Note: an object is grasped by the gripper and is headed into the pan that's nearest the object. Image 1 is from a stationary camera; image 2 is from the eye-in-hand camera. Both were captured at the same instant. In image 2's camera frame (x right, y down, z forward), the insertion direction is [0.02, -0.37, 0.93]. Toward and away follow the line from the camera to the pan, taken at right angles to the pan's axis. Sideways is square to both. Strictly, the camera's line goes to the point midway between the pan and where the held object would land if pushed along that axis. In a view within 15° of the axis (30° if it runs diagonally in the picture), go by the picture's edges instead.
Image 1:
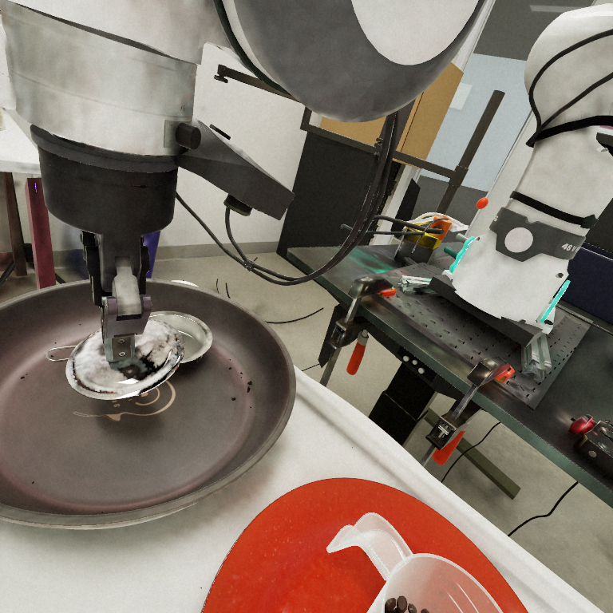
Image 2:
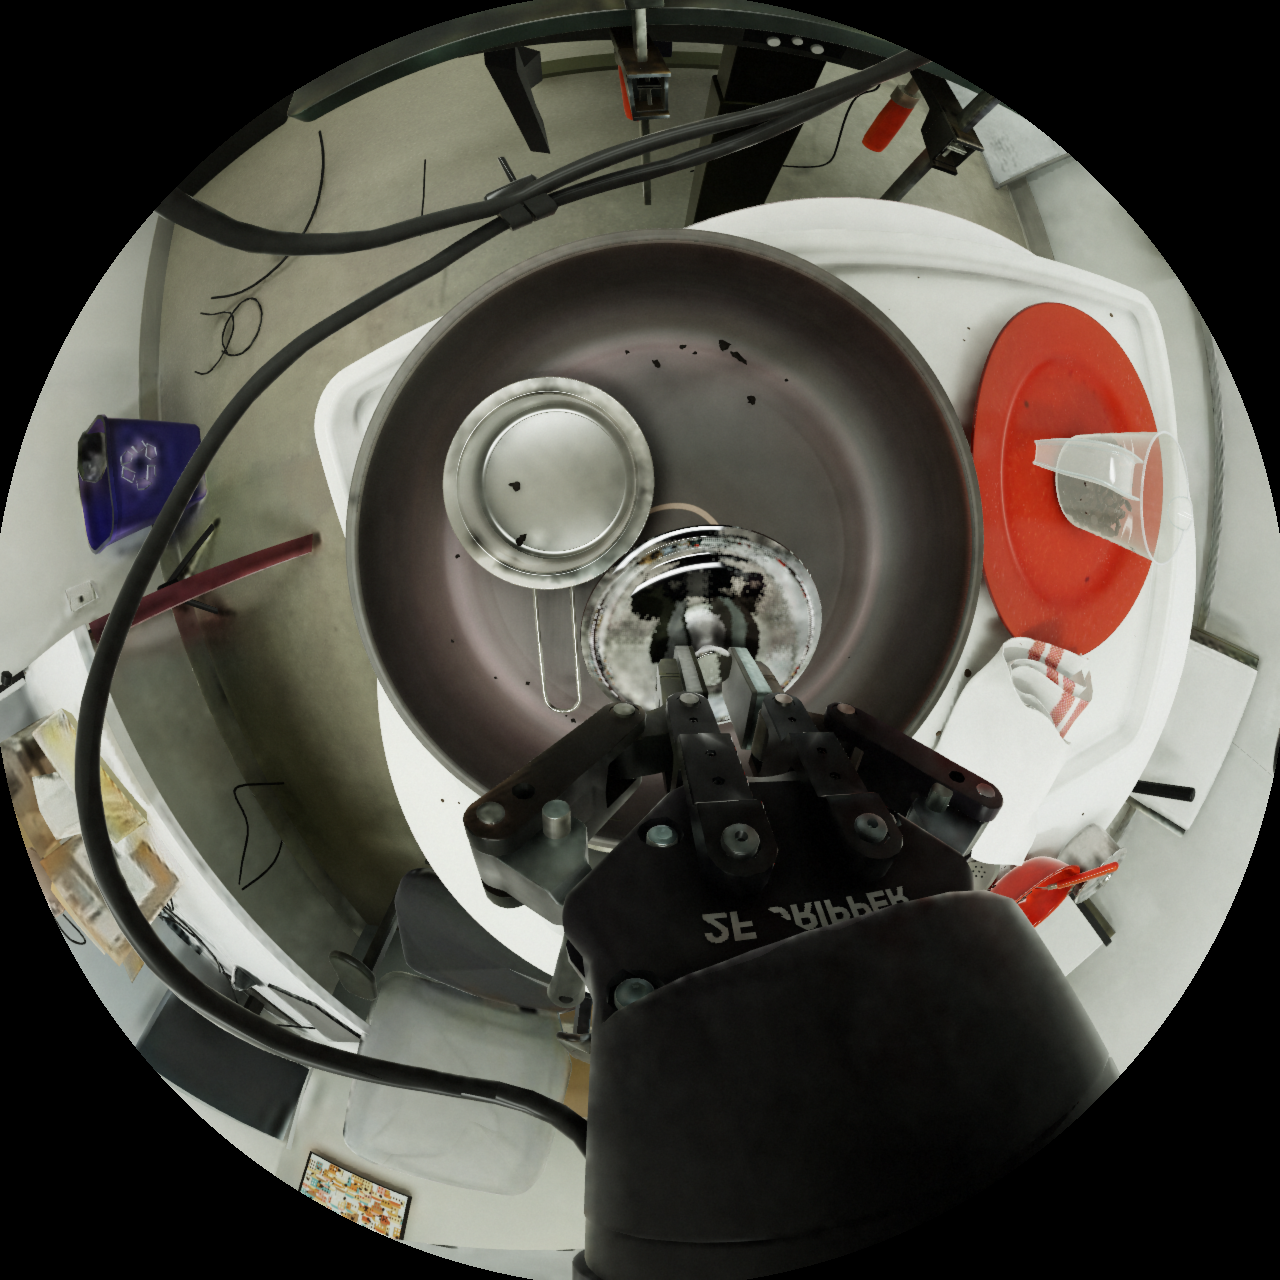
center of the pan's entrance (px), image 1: (144, 355)
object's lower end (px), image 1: (128, 354)
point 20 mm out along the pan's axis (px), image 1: (145, 339)
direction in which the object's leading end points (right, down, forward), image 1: [-0.10, 0.76, 0.64]
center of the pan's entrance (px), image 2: (676, 589)
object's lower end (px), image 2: (704, 640)
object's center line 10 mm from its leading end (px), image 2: (708, 655)
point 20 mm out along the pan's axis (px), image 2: (679, 604)
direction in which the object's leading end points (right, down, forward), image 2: [-0.03, -0.58, 0.81]
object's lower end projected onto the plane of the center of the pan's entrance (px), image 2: (700, 628)
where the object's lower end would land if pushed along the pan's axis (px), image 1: (128, 366)

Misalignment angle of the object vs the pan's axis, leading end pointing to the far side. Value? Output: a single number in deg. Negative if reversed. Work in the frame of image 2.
-14.2

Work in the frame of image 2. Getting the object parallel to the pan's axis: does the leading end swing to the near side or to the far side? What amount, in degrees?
far side, 14.2°

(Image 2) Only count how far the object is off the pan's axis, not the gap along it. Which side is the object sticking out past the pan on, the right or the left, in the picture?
right

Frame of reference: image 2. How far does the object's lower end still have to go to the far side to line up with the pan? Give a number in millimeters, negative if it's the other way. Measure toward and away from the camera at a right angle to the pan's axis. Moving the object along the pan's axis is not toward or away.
-19.0

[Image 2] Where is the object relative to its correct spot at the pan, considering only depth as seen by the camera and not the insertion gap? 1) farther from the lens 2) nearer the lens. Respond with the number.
1

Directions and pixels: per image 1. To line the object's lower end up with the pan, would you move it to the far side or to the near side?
far side

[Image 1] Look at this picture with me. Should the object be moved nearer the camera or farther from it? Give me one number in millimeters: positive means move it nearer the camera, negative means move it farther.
-14.4 mm

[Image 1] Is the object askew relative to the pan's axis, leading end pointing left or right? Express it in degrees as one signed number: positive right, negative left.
13.0
